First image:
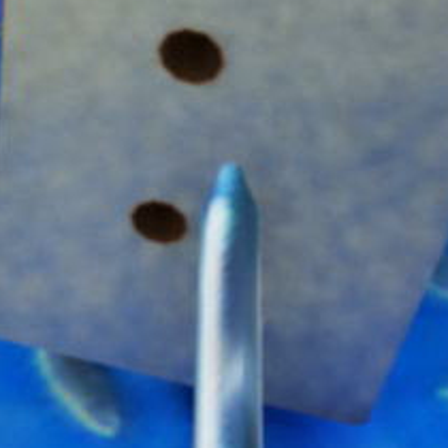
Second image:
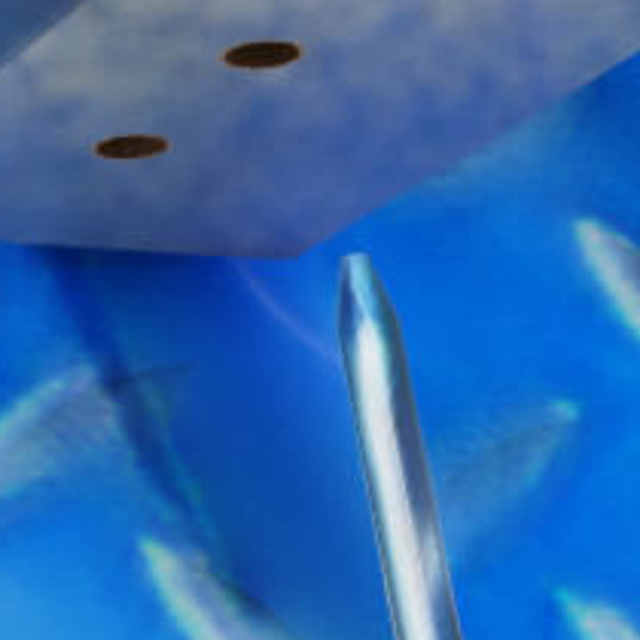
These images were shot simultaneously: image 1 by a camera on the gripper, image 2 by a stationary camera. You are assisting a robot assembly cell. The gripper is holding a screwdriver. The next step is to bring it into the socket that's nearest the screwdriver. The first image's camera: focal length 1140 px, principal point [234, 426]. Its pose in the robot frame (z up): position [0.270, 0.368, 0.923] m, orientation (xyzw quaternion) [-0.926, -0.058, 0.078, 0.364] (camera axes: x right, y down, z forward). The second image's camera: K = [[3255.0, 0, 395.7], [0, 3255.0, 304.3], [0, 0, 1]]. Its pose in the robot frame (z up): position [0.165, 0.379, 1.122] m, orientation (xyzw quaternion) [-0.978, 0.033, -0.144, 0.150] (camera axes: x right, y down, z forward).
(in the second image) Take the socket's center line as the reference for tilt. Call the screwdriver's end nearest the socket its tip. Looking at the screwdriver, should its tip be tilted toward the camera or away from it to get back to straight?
away
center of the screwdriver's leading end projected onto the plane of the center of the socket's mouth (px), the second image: [328, 65]
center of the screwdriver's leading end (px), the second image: [353, 254]
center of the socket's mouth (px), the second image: [262, 55]
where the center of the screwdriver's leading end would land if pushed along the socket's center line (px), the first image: [253, 78]

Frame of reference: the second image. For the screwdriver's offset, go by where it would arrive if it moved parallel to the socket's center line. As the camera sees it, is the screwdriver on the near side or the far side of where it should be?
the far side

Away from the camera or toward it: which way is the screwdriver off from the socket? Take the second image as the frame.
away
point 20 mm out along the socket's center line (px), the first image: [158, 157]
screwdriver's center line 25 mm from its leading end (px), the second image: [408, 528]
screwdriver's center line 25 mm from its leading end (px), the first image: [230, 363]
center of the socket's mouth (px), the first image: [191, 57]

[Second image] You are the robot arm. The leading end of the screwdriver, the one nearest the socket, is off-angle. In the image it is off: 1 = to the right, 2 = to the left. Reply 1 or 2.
2

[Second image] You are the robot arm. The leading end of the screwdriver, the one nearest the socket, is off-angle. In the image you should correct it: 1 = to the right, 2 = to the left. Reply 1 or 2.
1
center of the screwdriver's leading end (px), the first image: [230, 170]
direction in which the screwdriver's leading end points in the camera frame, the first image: [0.00, -0.83, 0.55]

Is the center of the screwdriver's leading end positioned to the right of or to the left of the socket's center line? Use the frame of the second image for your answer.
right

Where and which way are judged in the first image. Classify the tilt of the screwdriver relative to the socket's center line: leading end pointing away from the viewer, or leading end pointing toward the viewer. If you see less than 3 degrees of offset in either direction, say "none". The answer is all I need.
toward

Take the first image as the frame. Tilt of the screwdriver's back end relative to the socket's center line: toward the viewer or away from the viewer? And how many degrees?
away, 7 degrees

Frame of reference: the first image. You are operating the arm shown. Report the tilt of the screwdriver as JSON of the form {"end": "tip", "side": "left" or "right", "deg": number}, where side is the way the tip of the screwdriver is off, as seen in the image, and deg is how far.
{"end": "tip", "side": "left", "deg": 10}

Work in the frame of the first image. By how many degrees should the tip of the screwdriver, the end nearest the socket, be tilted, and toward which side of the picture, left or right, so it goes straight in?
10° to the right
